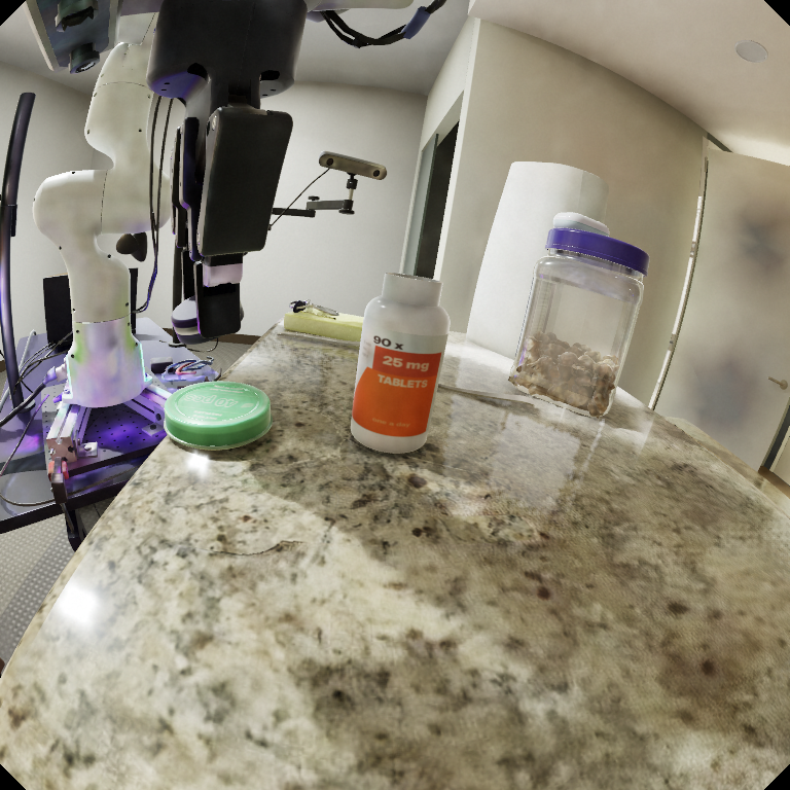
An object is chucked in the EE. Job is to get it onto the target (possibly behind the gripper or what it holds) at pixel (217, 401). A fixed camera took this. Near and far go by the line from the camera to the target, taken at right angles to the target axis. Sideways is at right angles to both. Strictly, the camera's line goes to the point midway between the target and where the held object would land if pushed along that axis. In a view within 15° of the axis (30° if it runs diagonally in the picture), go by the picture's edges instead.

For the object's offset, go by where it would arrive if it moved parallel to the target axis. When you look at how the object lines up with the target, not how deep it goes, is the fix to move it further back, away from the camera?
Yes

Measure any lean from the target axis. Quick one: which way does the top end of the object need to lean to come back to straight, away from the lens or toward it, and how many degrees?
Away from the lens, 11°

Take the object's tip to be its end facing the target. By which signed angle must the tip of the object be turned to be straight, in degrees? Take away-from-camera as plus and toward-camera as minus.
-11°

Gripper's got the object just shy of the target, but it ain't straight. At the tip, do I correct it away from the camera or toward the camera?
Toward

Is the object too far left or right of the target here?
left

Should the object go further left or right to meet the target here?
right

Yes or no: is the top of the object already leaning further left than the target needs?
yes

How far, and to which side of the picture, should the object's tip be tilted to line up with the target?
20° to the left

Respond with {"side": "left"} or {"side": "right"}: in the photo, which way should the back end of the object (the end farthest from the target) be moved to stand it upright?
{"side": "right"}
